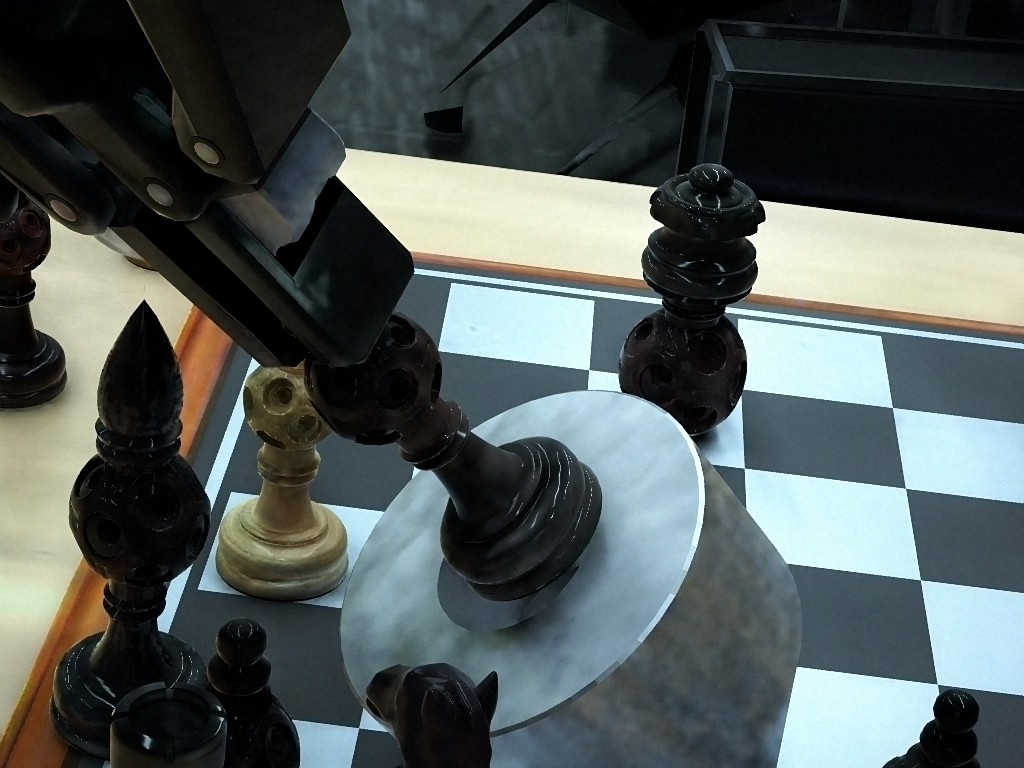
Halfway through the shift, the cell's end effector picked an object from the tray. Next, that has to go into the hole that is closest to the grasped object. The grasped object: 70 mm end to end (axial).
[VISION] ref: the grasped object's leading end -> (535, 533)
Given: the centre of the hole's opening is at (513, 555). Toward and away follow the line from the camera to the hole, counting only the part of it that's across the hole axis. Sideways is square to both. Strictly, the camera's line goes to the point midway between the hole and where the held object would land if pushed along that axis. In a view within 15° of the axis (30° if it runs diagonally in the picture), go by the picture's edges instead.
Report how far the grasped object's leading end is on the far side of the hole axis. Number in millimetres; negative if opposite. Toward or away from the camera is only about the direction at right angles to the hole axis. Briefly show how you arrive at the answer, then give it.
Leading end at (535, 533), hole at (513, 555)
Gap along the axis ≈ 5.3 mm
Pushed straight in, it lands at (551, 551)
Its miss has a component of 21.7 px toward the camera
Scale that way ≈ 3.8 px/mm
Offset = 21.7 / 3.8 = 5.7 mm
So: -5.7
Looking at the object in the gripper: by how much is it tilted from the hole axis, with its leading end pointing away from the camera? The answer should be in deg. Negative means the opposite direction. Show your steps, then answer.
Leading end at (535, 533)
30 mm back along its center line: (429, 428)
If it were straight, that would be at (442, 428)
The difference has a component of 9.8 px away from the camera
At about 3.69 px/mm, that's 9.8 / 3.69 = 2.7 mm
Its rear end leans asin(2.7 / 30) = 5° that way, so its leading end points toward the camera
So: -5
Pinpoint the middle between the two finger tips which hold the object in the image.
(342, 320)
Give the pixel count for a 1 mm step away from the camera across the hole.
3.8
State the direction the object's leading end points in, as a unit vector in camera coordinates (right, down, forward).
[0.59, 0.61, 0.54]
